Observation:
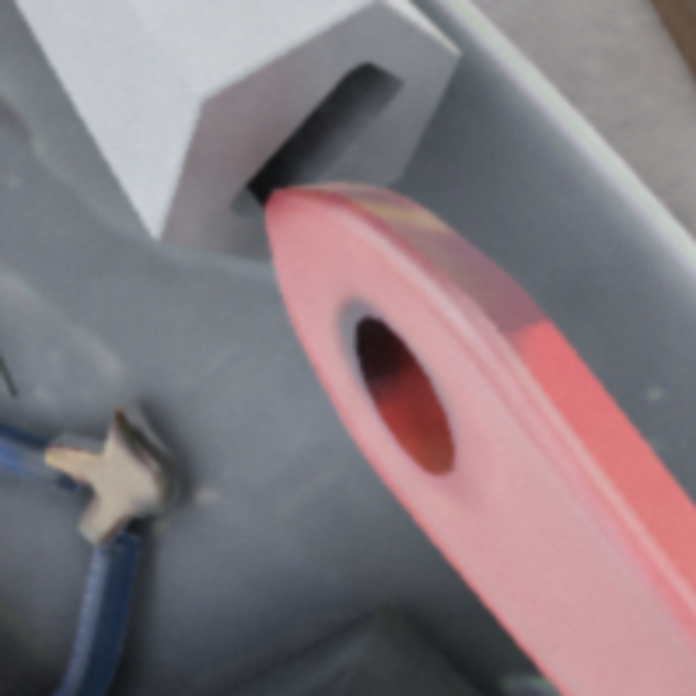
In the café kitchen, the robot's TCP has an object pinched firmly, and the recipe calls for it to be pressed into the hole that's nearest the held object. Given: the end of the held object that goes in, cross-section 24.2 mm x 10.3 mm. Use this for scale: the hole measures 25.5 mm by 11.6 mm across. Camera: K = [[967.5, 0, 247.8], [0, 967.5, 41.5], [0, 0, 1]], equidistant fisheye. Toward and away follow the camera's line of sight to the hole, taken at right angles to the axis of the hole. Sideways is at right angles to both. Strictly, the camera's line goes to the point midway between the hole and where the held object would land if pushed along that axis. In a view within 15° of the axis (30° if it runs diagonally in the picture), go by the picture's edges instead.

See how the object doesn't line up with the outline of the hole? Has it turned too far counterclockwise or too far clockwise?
counterclockwise
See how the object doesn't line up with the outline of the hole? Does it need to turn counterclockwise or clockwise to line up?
clockwise
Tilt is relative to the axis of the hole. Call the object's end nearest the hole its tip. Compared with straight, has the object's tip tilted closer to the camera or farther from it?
Farther from the camera.
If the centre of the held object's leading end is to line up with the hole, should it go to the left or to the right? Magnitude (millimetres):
6 mm right
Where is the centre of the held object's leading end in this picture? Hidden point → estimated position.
(293, 193)
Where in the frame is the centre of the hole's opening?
(315, 146)
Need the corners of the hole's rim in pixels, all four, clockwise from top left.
(362, 56), (407, 82), (274, 225), (220, 210)
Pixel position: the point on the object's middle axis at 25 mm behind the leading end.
(413, 344)
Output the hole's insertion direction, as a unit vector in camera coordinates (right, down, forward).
[-0.49, -0.61, 0.62]
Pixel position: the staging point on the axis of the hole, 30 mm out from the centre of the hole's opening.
(463, 331)
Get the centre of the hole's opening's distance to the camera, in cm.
11.8 cm
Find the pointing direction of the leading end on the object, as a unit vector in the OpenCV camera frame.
[-0.49, -0.56, 0.67]
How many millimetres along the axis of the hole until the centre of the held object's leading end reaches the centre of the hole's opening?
3 mm
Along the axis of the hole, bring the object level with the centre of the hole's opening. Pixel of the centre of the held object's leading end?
(280, 175)
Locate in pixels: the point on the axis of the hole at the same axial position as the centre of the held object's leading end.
(329, 164)
